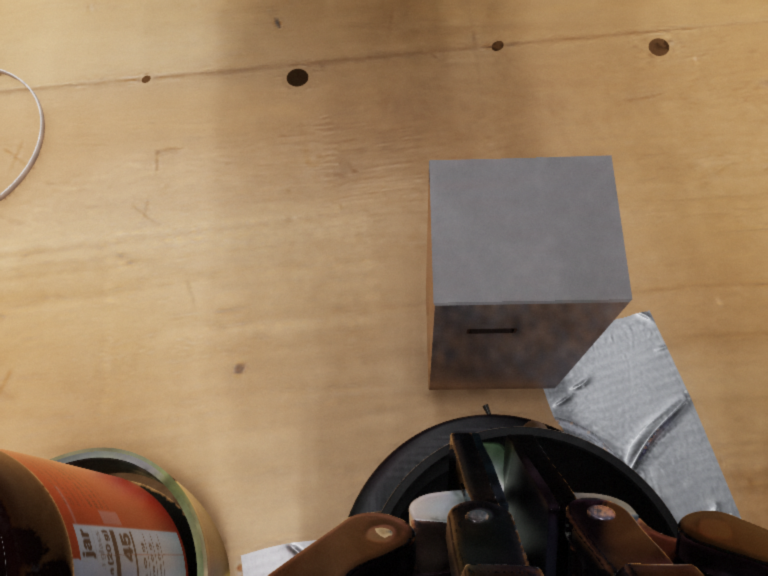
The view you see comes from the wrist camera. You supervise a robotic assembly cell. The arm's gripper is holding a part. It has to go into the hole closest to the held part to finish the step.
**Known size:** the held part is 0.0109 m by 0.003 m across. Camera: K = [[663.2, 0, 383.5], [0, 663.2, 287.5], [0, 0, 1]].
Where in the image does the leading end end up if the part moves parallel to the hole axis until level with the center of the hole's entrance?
(480, 337)
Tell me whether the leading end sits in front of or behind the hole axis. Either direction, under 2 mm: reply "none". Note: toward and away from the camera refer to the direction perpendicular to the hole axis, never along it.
Behind
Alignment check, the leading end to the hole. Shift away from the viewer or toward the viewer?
Toward
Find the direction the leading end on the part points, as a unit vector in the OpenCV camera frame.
[0.00, -0.98, 0.22]
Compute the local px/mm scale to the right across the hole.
3.8
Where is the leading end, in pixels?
(486, 441)
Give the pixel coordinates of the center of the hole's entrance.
(491, 331)
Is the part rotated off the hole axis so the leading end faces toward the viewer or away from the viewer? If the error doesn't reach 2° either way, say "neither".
Toward
